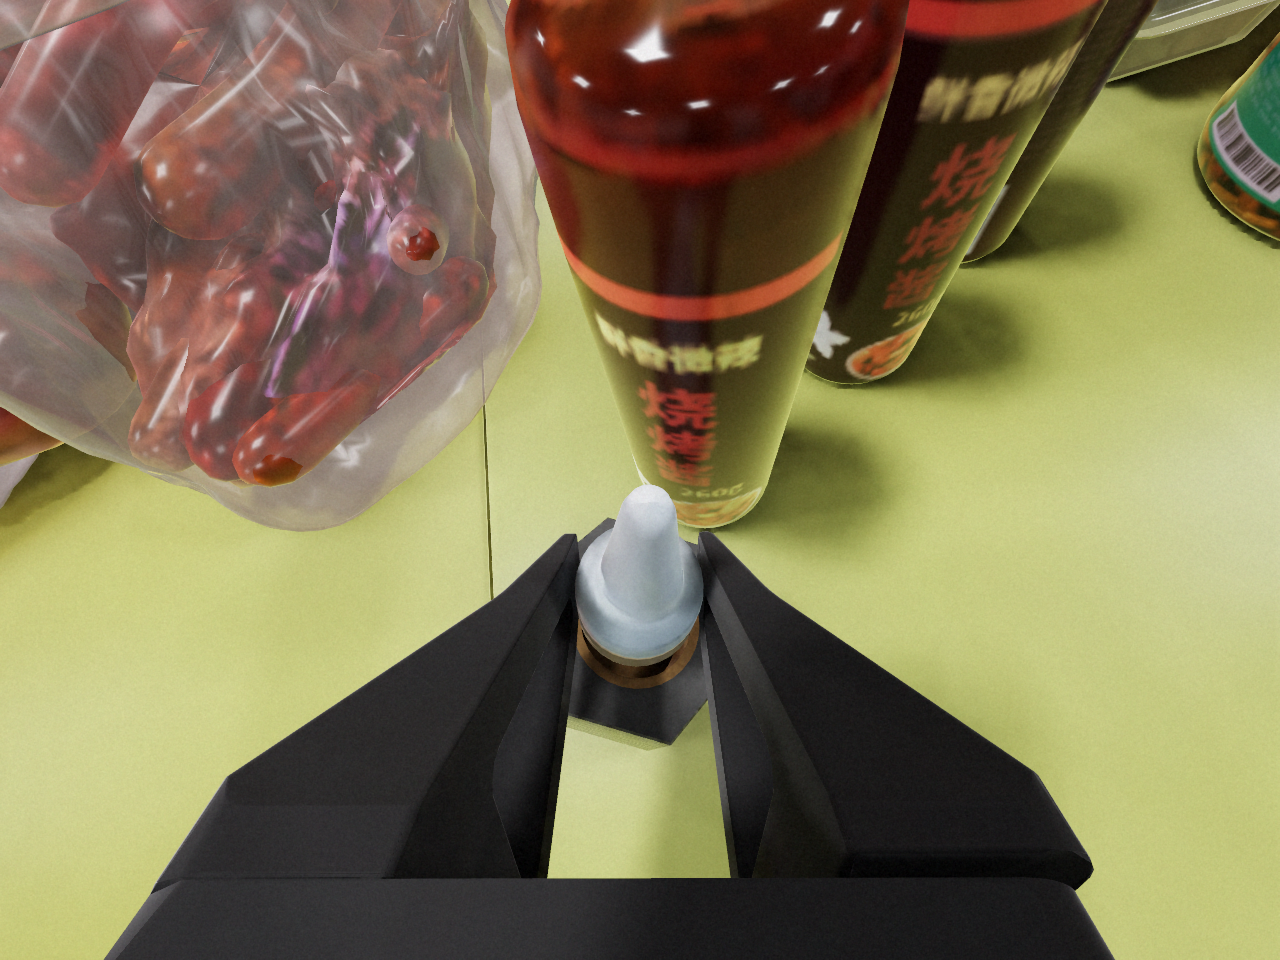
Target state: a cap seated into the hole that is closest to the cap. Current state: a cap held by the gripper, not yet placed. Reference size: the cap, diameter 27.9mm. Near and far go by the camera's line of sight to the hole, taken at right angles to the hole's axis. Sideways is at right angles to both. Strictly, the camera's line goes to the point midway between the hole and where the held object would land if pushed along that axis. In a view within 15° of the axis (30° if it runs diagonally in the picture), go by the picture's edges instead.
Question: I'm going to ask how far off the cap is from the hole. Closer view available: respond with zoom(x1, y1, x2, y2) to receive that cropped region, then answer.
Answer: zoom(490, 480, 840, 830)
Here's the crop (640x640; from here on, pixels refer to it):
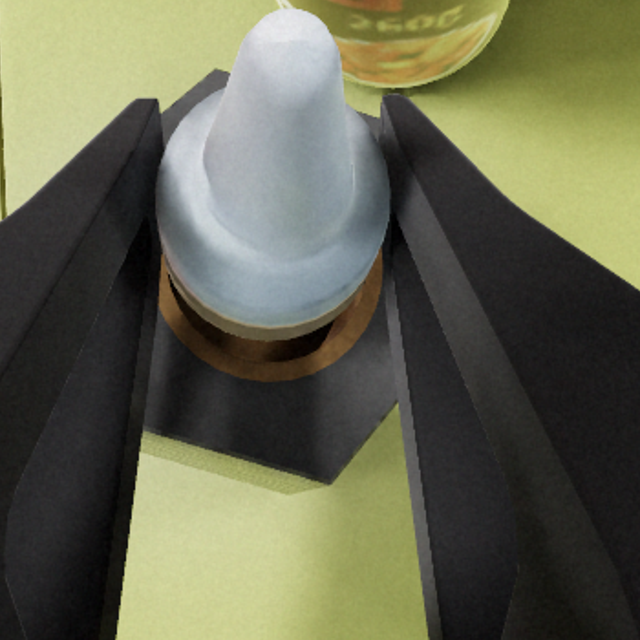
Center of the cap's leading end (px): (268, 230)
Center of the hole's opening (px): (267, 254)
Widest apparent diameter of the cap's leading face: 214 px
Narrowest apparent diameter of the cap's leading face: 211 px
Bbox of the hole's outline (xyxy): [166, 158, 366, 361]
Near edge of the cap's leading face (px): (210, 325)
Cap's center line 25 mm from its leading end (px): (276, 174)
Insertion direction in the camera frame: [-0.17, 0.50, 0.85]
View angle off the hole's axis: 17.7 degrees
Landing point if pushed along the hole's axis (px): (255, 251)
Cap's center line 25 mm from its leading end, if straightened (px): (307, 164)
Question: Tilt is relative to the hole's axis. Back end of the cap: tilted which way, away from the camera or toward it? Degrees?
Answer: Toward the camera, 6.5°
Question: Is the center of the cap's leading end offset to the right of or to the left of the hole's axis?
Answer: Left
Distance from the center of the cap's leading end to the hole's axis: 2 mm
